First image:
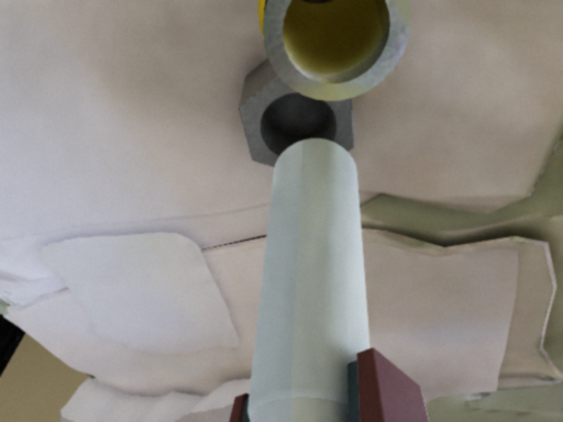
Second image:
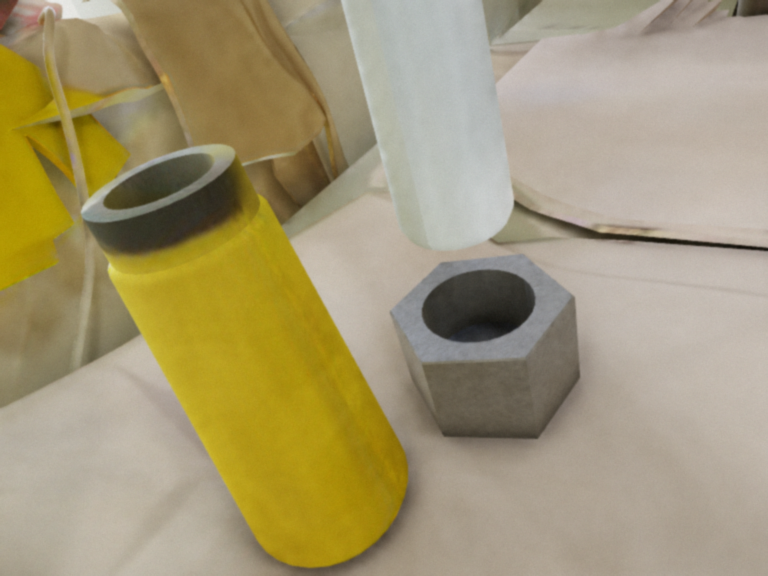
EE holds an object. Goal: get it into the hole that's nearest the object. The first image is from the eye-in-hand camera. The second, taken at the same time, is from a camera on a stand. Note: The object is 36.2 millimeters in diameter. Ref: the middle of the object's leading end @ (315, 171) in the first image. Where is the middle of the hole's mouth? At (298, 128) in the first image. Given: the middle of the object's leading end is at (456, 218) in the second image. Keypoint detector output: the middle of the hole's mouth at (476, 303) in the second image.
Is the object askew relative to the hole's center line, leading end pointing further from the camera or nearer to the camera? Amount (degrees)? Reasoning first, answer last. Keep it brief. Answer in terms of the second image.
If it were straight, the object would be seen about 61° from end-on
It's seen about 57° from end-on
Its back end leans 61 - 57 = 4° nearer to the camera, so its leading end points further from the camera
Final answer: further, 4°
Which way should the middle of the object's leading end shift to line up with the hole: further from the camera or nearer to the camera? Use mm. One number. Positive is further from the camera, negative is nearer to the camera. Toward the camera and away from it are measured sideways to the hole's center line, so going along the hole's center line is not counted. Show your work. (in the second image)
The second image: leading end at (456, 218), hole at (476, 303)
The first image: leading end at (315, 171), hole at (298, 128)
Let g be the gap along the axis, d the offset away from the second image's camera, and s the offset to the right in the second image
s ≈ -1.0 mm
In the second image it looks 27.6 mm out along the axis: 0.78 g + 0.62 d = 27.6
In the first image it looks 7.4 mm across the axis (right is positive): 0.74 d - 0.67 s = 7.4
Solving: g = 28.2 mm, d = 9.1 mm
Final answer: -9.1
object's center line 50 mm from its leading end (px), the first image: (313, 251)
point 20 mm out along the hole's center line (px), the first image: (298, 151)
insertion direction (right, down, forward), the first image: [0.03, -0.67, 0.74]
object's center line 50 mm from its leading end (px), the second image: (422, 57)
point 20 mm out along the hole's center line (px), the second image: (466, 253)
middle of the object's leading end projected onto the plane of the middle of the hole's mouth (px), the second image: (470, 287)
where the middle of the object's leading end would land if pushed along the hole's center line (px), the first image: (313, 137)
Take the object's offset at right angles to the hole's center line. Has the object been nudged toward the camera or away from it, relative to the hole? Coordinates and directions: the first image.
Away from it
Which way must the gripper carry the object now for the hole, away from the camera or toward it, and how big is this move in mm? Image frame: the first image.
Toward the camera, 5.6 mm.
